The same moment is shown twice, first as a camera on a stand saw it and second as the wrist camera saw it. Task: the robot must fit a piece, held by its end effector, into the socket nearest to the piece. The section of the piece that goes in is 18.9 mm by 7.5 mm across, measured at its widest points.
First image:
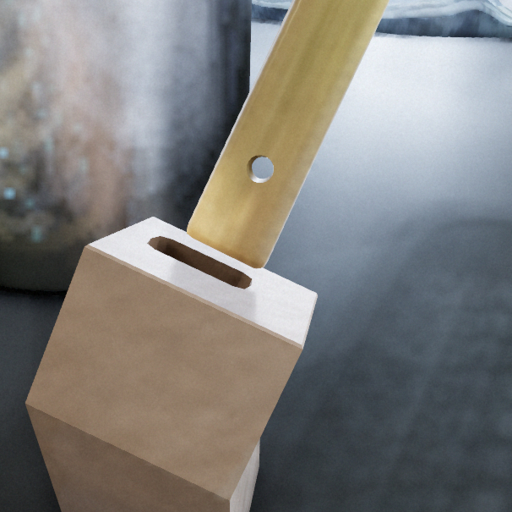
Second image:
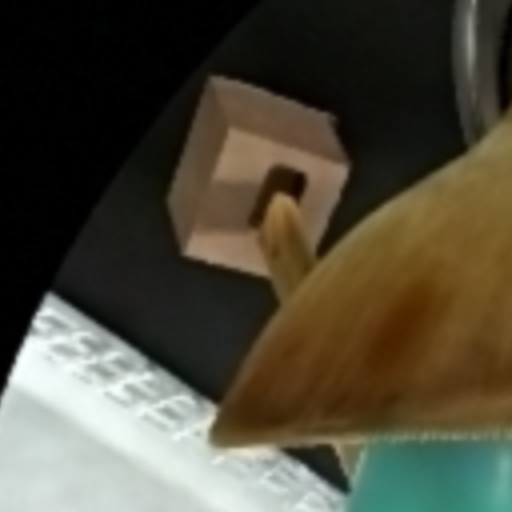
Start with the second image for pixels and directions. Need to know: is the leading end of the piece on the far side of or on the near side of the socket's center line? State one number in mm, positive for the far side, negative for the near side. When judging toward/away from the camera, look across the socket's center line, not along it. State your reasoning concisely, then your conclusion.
The second image: leading end at [274, 217], socket at [278, 201]
The first image: leading end at [223, 252], socket at [201, 261]
Let g be the gap along the axis, d the offset away from the second image's camera, and s the offset to the right in the second image
s ≈ -3.0 mm
In the second image it looks 4.1 mm out along the axis: 0.5 g + 0.86 d + 0.01 s = 4.1
In the first image it looks 3.7 mm out along the axis: 0.96 g + 0.15 d + 0.24 s = 3.7
Solving: g = 4.2 mm, d = 2.3 mm
So: 2.3
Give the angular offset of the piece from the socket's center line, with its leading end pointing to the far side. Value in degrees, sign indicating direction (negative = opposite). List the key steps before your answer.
Leading end at [274, 217]
20 mm back along its center line: [287, 252]
If it were straight, that would be at [287, 251]
The difference has a component of 1.3 px to the far side
At about 2.94 px/mm, that's 1.3 / 2.94 = 0.4 mm
Its back end leans asin(0.4 / 20) = 1° that way, so its leading end points to the near side
So: -1
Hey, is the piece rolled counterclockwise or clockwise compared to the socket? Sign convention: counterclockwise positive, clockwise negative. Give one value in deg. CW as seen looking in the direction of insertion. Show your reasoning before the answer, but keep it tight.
Across its leading end, its midline runs from [264, 215] to [283, 220]
Matched to the socket, that would run from [264, 214] to [283, 220]
So it's rolled about 1° counterclockwise
So: 1
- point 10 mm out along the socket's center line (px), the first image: [218, 220]
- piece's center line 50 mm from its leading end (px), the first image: [325, 32]
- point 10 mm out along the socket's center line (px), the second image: [284, 217]
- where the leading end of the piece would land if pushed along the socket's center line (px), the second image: [271, 211]
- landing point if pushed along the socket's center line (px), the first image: [216, 269]
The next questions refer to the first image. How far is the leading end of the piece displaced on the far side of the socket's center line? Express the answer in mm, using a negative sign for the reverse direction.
-1.3
